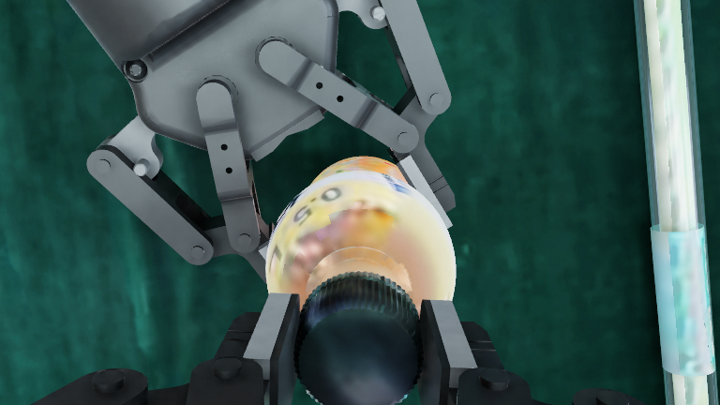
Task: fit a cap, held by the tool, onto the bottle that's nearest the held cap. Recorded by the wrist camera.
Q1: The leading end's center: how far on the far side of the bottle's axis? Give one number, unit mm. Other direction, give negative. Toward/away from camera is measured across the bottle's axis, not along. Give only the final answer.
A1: 0
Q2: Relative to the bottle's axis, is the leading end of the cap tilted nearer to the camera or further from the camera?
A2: Nearer
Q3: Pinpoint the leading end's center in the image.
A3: [359, 327]
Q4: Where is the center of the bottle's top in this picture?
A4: [358, 317]
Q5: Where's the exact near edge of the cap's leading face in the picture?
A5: [361, 270]
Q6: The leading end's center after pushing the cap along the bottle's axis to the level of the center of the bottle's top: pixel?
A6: [359, 318]
